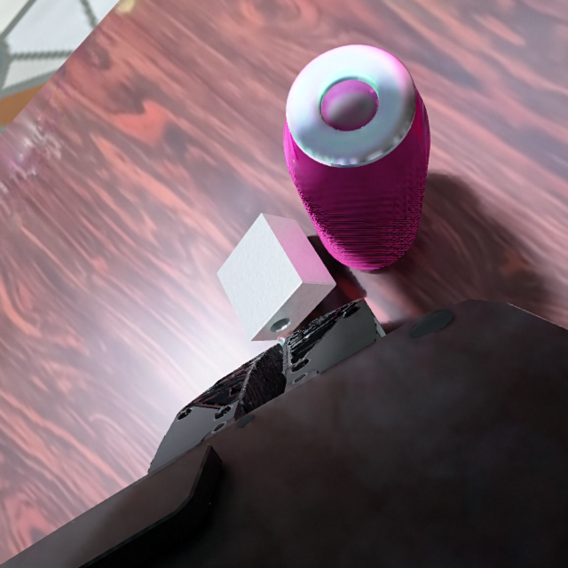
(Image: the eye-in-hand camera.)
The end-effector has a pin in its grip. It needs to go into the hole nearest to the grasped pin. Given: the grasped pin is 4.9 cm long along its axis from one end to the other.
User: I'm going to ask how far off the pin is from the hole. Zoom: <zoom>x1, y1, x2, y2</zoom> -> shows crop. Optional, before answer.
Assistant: <zoom>230, 300, 330, 400</zoom>
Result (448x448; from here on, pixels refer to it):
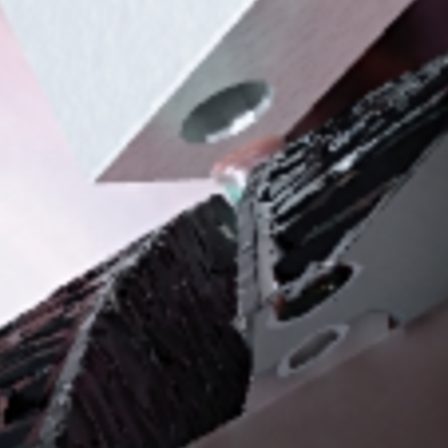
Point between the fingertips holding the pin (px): (289, 226)
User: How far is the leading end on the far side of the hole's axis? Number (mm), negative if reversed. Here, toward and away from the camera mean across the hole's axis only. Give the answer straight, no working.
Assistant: 3
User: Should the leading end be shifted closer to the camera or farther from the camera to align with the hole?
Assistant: Closer
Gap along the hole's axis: 3 mm
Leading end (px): (245, 154)
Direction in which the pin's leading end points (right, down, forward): [-0.48, -0.82, 0.30]
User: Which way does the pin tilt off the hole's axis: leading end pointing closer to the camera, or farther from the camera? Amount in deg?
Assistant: 12° closer
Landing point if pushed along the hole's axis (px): (231, 127)
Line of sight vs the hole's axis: 65°
